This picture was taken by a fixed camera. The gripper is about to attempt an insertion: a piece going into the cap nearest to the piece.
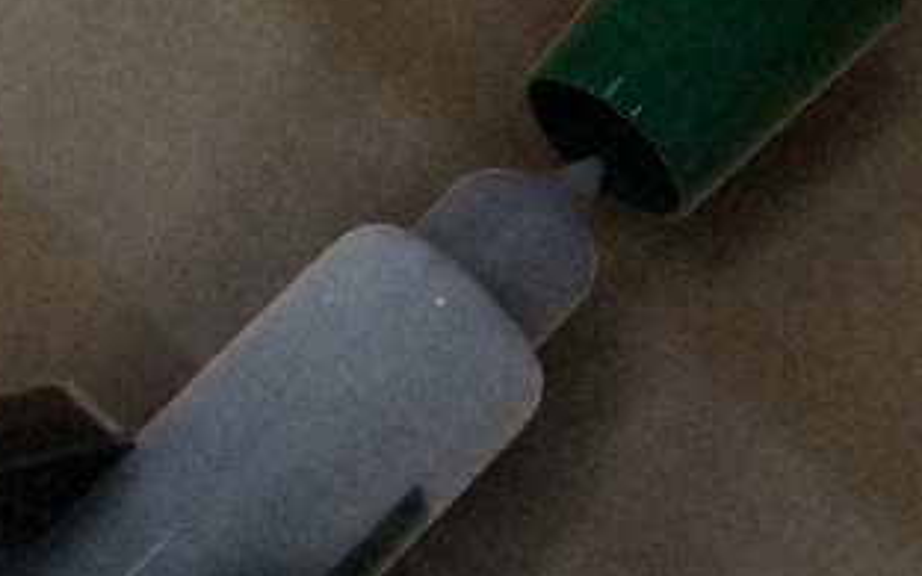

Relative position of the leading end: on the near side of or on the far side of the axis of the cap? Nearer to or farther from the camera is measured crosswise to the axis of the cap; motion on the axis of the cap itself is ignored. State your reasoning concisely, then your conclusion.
Leading end at [598, 162], cap at [602, 146]
Gap along the axis ≈ 2.6 mm
Pushed straight in, it lands at [622, 136]
Its miss has a component of 20.5 px to the near side
Scale that way ≈ 5.15 px/mm
Offset = 20.5 / 5.15 = 4.0 mm
=> Near side
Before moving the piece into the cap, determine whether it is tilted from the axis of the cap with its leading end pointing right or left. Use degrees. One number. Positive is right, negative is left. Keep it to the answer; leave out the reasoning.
1
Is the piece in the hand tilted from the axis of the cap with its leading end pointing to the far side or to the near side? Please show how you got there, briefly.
If it were straight, the piece would be seen about 70° from end-on
It's seen about 66° from end-on
Its tail end leans 70 - 66 = 4° to the near side, so its leading end points to the far side
=> Far side
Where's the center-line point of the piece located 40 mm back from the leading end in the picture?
[195, 567]
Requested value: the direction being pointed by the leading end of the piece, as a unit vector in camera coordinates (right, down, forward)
[0.71, -0.67, 0.21]
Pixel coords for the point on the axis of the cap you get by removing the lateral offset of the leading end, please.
[578, 171]
